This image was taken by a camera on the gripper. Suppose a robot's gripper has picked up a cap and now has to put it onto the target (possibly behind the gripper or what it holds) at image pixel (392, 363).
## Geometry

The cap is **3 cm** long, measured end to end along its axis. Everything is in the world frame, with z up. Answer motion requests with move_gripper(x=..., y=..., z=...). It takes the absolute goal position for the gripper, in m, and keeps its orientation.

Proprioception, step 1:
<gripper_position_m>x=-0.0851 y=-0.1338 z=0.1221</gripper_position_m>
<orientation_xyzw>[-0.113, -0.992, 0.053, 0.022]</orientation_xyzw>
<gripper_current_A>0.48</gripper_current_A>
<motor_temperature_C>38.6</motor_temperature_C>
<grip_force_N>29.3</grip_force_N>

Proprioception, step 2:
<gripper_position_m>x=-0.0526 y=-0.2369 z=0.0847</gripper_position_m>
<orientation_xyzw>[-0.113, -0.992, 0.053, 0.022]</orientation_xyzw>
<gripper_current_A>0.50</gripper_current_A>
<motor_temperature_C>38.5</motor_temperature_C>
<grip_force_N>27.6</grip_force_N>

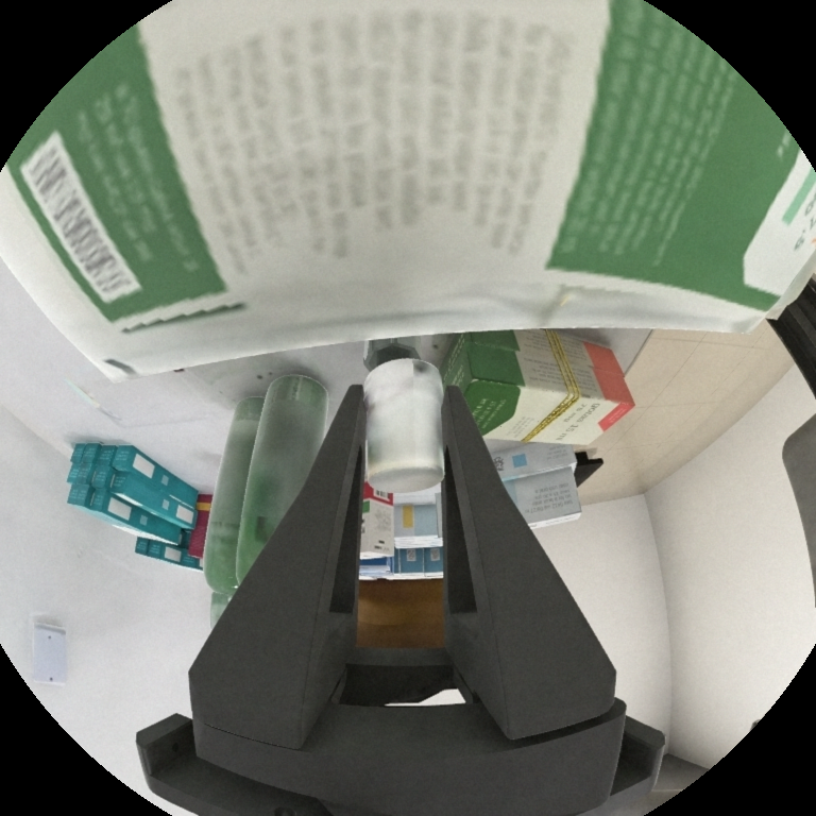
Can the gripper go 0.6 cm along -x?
move_gripper(x=-0.0586, y=-0.2369, z=0.0847)

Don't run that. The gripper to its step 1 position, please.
move_gripper(x=-0.0851, y=-0.1338, z=0.1221)
